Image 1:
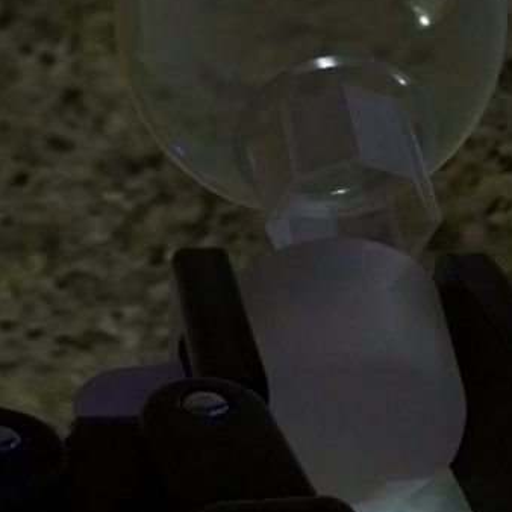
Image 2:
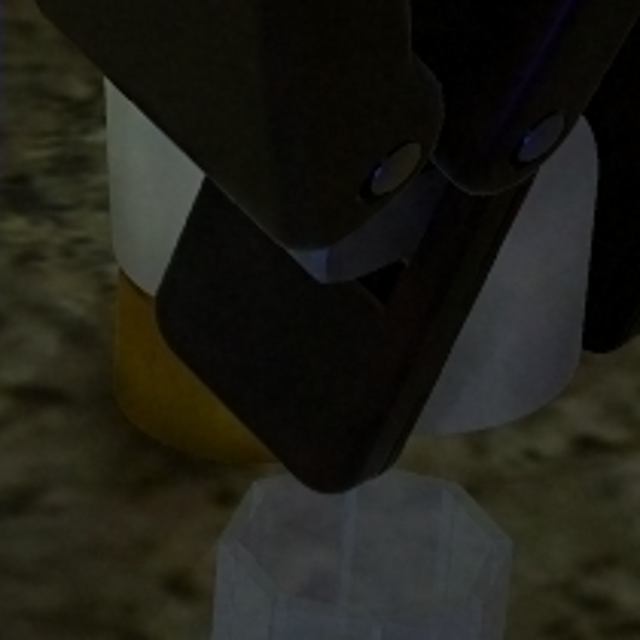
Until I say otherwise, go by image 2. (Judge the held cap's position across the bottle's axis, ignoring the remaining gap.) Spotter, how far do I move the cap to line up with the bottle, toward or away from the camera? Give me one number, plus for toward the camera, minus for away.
+6.0 mm
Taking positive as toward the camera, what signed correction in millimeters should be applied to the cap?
+6.0 mm
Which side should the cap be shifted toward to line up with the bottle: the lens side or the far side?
the lens side
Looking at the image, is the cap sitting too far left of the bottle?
No
